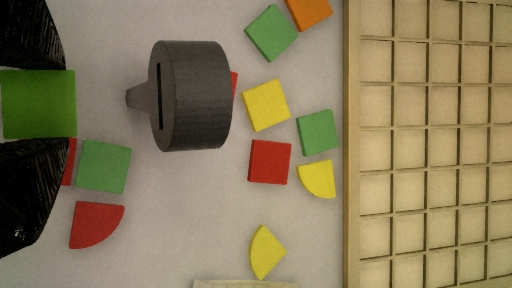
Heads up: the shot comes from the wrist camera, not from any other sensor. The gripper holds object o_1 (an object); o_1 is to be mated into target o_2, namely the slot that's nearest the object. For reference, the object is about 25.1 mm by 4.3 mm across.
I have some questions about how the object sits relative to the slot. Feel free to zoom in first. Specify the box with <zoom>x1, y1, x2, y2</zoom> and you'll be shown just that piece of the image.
<zoom>0, 0, 230, 230</zoom>
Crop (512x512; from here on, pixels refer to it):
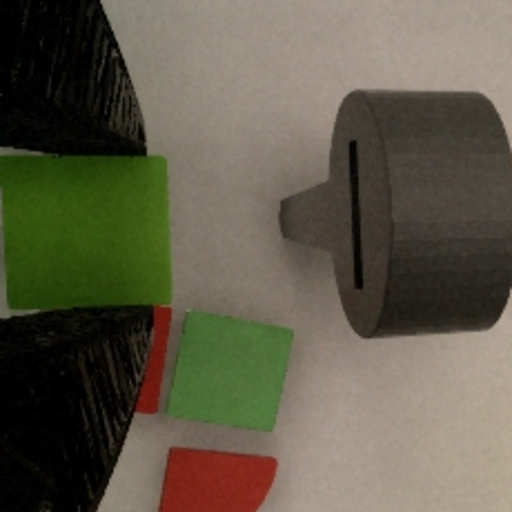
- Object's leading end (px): [169, 230]
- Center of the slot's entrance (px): [355, 215]
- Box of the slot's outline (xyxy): [348, 140, 363, 289]
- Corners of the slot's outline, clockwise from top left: [348, 142], [356, 140], [363, 289], [354, 288]
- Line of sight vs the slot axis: 76°
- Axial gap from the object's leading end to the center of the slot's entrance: 32.4 mm
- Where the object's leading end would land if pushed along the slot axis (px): [358, 225]
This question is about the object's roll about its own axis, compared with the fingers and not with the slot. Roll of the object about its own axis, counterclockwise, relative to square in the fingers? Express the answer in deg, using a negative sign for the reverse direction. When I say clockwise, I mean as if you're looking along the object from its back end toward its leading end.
-1
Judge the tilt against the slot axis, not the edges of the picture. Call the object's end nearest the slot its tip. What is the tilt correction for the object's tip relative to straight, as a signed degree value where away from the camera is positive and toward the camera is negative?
+7°
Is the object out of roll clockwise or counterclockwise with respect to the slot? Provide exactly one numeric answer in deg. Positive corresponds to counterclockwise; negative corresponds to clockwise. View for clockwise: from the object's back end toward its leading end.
-1
